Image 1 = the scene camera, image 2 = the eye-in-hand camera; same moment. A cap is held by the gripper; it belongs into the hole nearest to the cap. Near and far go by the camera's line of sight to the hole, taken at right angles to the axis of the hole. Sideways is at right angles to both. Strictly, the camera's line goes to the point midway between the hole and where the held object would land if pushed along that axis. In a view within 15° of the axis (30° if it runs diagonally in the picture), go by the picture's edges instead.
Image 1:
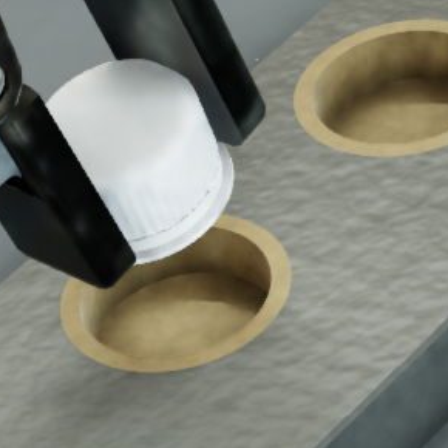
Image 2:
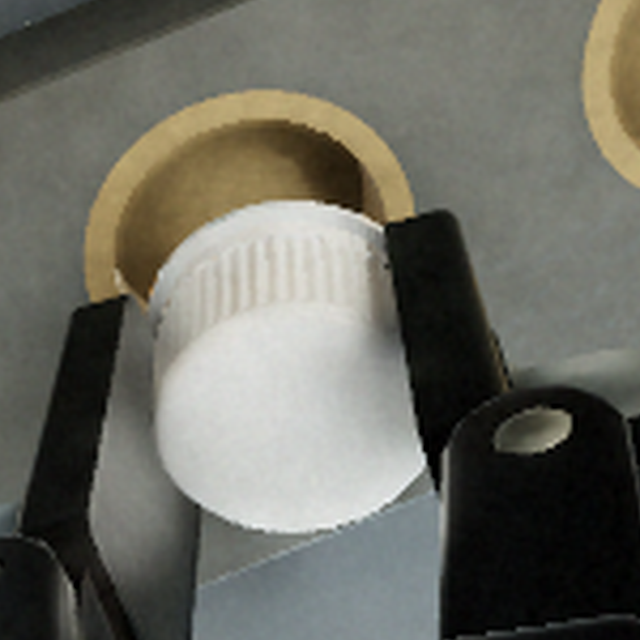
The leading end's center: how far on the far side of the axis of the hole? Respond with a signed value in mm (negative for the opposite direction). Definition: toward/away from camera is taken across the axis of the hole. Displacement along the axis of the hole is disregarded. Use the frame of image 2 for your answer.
-1.4

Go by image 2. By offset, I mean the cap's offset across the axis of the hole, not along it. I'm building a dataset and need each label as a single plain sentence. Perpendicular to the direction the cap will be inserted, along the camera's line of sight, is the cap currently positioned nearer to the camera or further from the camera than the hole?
It is positioned nearer to the camera.

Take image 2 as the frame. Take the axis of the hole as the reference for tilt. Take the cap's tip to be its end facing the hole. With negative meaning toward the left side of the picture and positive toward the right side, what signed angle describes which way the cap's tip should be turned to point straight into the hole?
-11°
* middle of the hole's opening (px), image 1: (174,289)
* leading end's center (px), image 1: (145,193)
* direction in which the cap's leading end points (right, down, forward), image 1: [0.32, 0.57, 0.76]
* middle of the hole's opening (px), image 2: (252,250)
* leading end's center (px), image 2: (288,321)
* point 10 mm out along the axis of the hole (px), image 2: (271,295)
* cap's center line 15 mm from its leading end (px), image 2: (296,420)
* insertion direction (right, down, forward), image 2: [-0.19, -0.50, 0.85]
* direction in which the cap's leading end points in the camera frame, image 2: [-0.03, -0.59, 0.81]
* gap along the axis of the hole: 18.3 mm
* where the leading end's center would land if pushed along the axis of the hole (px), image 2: (252,238)
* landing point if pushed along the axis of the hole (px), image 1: (169,285)

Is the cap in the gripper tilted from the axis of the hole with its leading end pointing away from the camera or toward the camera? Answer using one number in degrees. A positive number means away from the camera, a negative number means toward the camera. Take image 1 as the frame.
8
